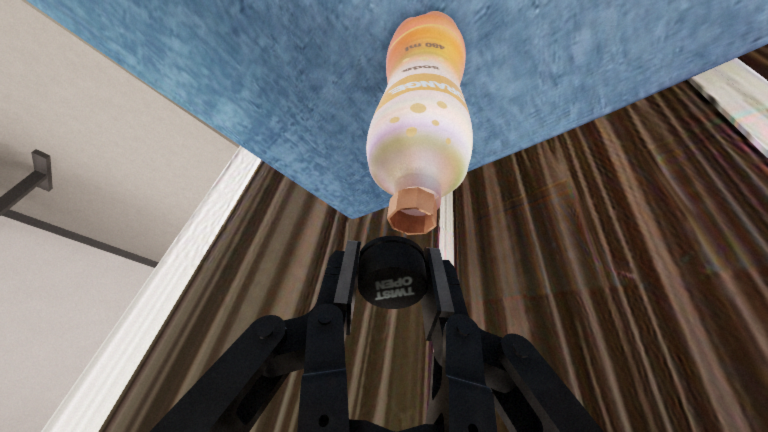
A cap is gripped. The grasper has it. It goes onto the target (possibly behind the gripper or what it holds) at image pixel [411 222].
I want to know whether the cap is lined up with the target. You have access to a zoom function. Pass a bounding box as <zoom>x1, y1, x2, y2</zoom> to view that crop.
<zoom>310, 180, 450, 320</zoom>
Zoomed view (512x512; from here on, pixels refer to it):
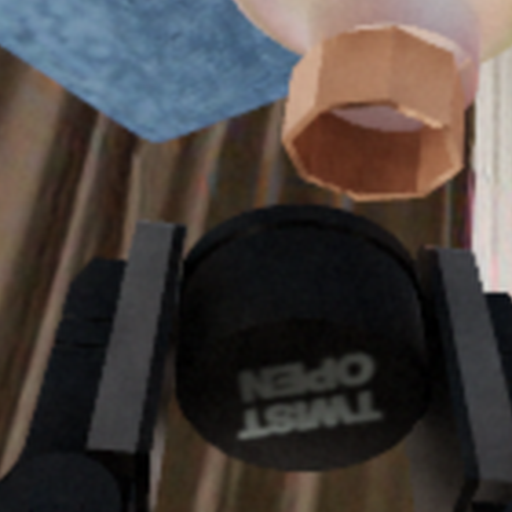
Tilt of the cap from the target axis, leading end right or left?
Left
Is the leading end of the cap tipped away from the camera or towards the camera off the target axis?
Away
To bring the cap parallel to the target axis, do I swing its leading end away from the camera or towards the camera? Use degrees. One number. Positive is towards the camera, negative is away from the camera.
18.6
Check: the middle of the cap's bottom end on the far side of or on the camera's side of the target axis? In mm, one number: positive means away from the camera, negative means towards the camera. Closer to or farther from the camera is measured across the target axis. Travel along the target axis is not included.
-1.4
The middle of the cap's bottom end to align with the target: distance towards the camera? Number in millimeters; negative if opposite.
-1.4
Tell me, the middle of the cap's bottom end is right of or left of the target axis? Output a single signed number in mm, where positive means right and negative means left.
-7.8
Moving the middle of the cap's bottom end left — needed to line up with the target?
No
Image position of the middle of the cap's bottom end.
[298, 295]
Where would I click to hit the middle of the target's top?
[371, 154]
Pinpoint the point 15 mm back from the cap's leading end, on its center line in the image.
[299, 386]
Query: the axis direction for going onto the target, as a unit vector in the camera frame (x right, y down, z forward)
[0.14, -0.81, 0.57]
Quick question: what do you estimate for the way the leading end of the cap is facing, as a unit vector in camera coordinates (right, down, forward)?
[0.02, -0.60, 0.80]
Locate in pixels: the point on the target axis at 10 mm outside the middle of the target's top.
[365, 211]
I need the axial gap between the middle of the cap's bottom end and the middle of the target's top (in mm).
25.2 mm
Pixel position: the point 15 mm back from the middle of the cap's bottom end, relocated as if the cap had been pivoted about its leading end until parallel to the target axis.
[283, 404]
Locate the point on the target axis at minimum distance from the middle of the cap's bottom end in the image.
[355, 308]
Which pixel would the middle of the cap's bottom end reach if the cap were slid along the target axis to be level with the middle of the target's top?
[319, 142]
